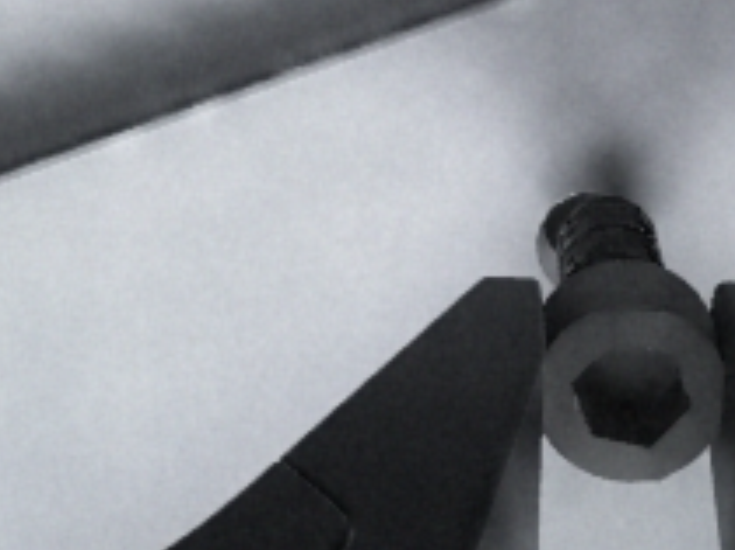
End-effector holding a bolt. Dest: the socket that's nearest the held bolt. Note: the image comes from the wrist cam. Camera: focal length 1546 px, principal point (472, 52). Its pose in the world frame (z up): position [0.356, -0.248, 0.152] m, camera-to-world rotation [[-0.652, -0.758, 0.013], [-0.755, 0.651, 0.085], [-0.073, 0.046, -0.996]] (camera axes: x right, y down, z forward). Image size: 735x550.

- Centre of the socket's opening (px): (590, 245)
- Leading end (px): (606, 241)
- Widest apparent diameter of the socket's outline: 106 px
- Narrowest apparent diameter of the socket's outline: 103 px
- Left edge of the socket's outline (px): (537, 244)
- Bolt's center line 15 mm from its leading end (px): (618, 313)
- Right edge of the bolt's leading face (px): (656, 241)
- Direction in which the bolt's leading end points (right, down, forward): [0.03, -0.23, 0.97]
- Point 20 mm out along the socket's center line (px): (591, 292)
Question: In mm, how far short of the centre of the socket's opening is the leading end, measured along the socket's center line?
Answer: Unclear when looking along the axis: roughly 0 to 14 mm. A look from the side would settle it.
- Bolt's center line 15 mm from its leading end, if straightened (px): (608, 275)
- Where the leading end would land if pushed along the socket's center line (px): (605, 232)
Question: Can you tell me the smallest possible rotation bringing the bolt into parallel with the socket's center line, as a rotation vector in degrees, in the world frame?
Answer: [5, 10, 0]
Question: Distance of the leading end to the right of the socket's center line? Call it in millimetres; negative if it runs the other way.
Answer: 1
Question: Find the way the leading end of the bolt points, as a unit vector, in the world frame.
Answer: [0.17, -0.09, -0.98]
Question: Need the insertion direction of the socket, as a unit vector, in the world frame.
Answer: [0.00, 0.00, -1.00]
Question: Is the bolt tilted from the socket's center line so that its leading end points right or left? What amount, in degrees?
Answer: Left, 3°
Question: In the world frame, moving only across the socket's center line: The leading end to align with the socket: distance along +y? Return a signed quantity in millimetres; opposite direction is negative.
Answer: 2
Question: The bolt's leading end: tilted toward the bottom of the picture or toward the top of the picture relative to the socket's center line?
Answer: Up
